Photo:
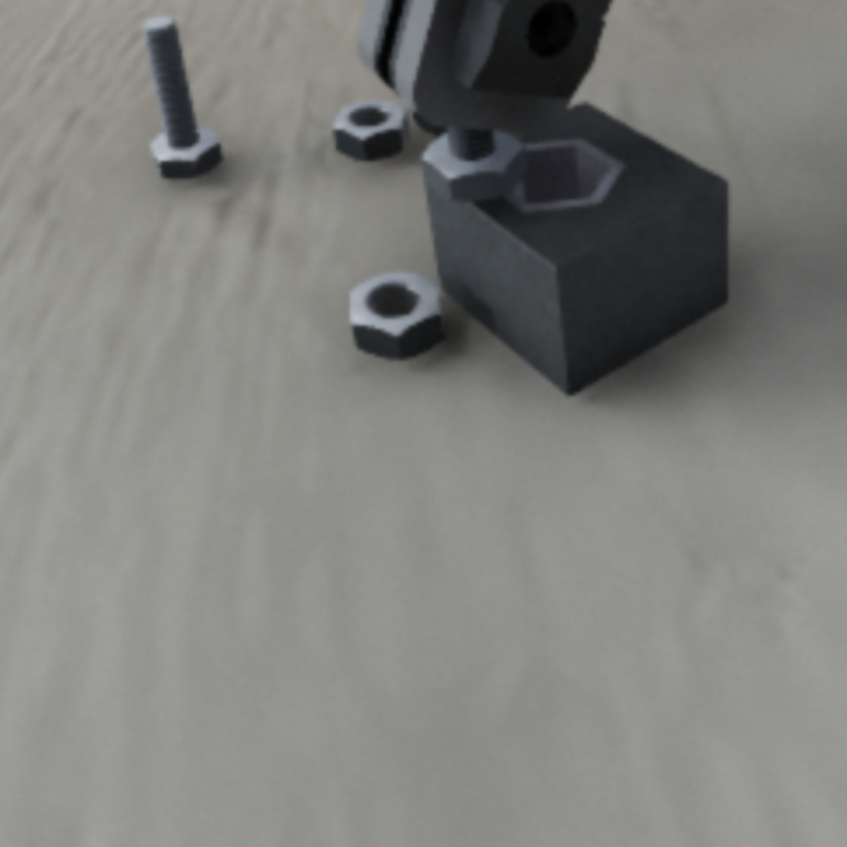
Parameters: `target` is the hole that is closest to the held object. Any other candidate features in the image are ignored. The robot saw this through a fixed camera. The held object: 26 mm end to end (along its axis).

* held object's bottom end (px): (476, 177)
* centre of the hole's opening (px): (553, 173)
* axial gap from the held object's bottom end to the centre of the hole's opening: 1.7 mm
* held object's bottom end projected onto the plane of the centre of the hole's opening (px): (477, 189)
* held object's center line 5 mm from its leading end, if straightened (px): (472, 143)

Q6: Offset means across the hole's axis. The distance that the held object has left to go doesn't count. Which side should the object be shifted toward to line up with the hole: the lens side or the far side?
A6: the far side

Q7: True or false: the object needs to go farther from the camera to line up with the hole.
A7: True
